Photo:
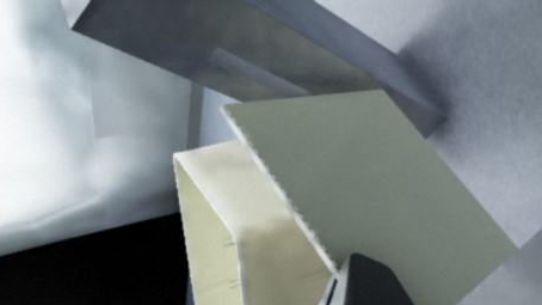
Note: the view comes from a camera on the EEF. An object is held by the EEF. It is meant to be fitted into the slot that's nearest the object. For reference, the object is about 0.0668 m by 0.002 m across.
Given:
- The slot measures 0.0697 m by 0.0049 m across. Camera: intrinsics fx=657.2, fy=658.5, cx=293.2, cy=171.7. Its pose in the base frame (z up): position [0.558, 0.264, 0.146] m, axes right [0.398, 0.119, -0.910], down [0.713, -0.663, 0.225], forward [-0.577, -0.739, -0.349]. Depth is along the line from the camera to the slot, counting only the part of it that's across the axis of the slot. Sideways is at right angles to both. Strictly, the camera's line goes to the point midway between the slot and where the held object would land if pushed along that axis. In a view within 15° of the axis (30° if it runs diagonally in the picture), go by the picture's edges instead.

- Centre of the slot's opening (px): (294, 92)
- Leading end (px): (309, 97)
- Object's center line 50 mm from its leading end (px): (411, 228)
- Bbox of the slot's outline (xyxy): [206, 46, 364, 128]
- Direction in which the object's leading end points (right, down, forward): [-0.53, -0.74, 0.41]
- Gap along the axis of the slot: 0.0090 m
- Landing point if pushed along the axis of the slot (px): (297, 78)
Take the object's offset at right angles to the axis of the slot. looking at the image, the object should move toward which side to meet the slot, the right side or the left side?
the left side
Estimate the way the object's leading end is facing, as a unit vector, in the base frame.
[-0.98, 0.13, 0.18]
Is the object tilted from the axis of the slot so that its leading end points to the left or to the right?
Left
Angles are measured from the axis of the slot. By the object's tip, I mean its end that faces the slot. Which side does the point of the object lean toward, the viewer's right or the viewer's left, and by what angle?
The viewer's left, 5°
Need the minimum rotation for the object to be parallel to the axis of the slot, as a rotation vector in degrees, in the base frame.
[0, -10, 7]
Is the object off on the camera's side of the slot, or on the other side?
the camera's side
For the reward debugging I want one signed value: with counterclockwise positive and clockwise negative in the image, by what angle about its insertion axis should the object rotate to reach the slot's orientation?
-18°
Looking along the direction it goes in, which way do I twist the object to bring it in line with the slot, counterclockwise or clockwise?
Twist it 18° clockwise.
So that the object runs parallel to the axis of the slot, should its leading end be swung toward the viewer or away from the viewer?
Away
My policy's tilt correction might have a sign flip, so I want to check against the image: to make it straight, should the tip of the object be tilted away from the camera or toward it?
The tip should be tilted away from the camera.
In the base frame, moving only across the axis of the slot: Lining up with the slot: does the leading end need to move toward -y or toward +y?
-y
